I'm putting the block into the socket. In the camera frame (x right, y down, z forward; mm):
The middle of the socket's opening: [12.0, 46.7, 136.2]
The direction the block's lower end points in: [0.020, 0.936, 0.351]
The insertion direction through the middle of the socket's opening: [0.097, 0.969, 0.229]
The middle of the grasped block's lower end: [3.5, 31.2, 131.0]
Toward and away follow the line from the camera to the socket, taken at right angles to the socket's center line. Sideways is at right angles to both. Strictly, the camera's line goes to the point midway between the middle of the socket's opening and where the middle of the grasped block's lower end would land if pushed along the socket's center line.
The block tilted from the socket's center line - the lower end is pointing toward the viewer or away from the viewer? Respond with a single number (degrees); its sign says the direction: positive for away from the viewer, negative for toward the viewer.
7
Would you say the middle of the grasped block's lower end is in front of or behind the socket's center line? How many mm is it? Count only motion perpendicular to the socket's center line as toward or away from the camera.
In front, 1.6 mm
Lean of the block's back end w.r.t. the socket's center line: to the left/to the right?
Right
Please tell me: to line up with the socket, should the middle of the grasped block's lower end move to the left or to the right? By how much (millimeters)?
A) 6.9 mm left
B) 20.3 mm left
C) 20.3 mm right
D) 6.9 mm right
D
